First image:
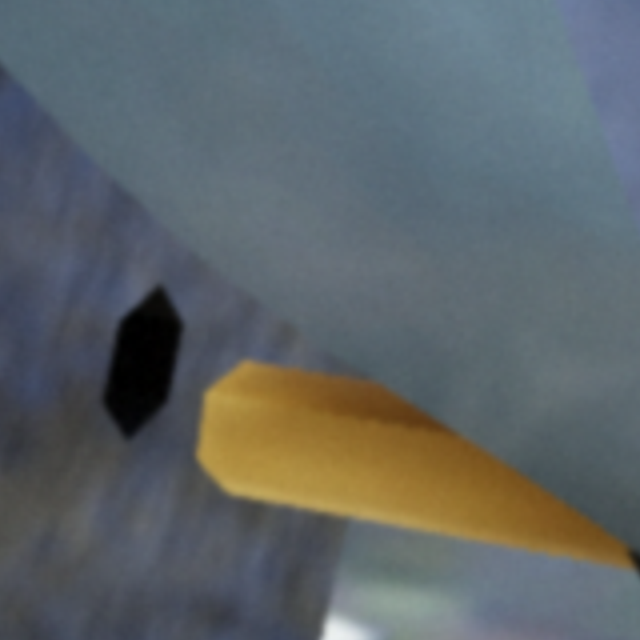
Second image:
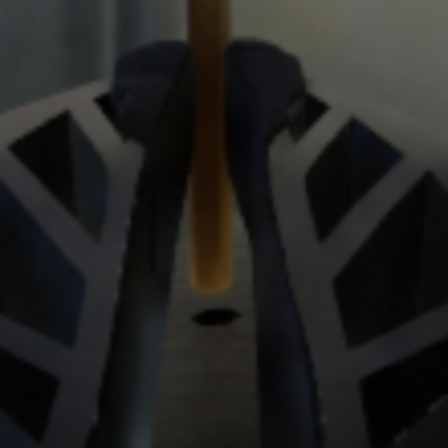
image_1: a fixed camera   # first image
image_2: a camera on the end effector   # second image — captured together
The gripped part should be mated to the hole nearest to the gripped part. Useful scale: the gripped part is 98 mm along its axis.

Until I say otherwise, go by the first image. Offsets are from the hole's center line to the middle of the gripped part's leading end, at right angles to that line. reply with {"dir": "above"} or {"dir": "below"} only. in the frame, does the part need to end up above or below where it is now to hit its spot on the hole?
{"dir": "above"}
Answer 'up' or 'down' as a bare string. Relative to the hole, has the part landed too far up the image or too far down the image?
down
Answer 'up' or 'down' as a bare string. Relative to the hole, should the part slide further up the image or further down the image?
up
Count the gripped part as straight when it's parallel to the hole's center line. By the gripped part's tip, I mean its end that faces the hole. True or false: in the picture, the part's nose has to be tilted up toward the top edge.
True
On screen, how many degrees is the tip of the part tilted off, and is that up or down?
3.7°, down
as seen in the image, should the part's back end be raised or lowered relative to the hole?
it should be lowered.
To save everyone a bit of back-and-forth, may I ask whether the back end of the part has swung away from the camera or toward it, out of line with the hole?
Toward
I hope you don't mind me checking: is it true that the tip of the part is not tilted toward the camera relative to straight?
Yes
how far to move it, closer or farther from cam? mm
closer, 1.5 mm
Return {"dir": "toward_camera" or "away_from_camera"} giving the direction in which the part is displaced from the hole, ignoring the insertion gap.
{"dir": "away_from_camera"}
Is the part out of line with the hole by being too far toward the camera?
No
